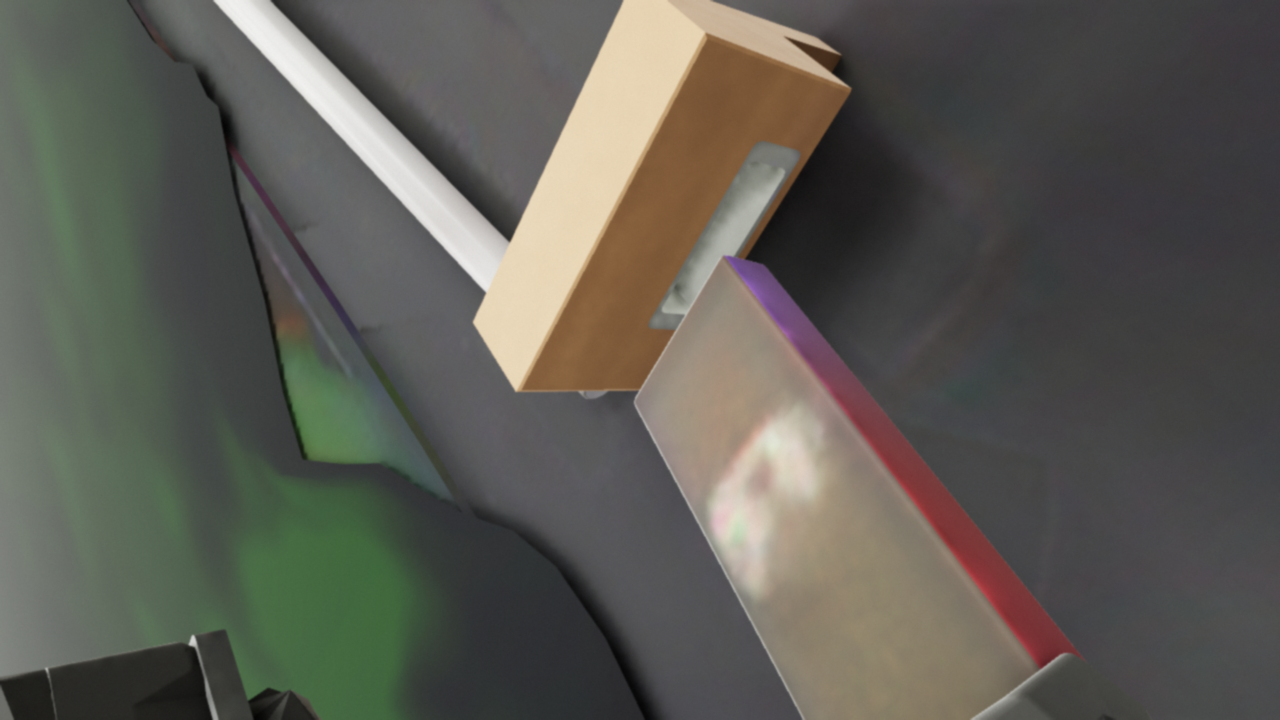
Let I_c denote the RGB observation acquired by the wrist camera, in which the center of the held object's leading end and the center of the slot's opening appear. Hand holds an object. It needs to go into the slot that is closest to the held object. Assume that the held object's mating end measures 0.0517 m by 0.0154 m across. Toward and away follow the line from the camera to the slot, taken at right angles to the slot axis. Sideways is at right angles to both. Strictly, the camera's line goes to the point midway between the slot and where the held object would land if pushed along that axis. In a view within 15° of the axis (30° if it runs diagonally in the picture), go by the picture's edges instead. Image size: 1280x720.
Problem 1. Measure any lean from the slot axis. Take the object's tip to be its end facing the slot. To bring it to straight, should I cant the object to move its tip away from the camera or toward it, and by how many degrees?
Tip toward the camera, 9°
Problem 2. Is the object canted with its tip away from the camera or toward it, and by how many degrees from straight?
Tip away from the camera, 9°
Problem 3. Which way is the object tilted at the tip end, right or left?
Right
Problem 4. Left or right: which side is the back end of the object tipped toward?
Left
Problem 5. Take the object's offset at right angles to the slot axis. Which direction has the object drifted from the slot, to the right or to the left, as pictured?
It has drifted to the left.
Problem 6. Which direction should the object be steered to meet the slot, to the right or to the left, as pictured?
It should be steered to the right.
